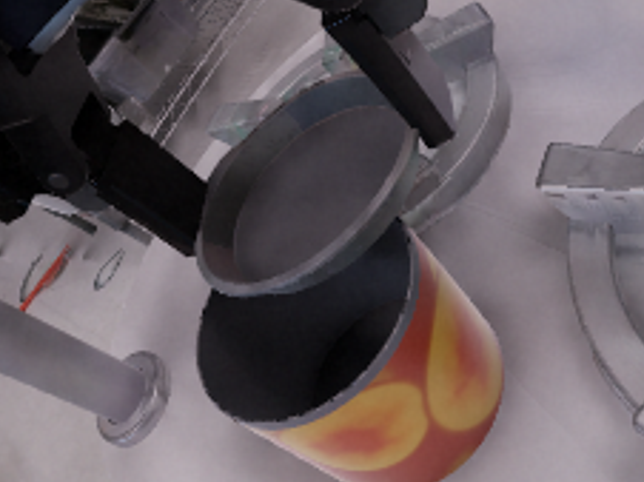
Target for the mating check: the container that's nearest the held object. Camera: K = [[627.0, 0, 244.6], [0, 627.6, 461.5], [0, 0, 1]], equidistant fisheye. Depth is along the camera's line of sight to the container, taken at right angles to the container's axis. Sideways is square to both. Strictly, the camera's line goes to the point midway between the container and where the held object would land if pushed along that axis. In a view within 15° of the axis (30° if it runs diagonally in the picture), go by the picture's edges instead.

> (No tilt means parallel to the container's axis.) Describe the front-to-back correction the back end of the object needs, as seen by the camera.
Leaning toward the camera
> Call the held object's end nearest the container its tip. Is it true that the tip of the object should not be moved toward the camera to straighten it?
Yes
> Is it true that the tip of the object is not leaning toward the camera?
No
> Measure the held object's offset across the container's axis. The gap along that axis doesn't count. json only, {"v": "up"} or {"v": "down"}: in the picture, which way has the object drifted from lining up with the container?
{"v": "up"}
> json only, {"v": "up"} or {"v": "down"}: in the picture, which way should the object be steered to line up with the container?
{"v": "down"}
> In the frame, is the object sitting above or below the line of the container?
Above
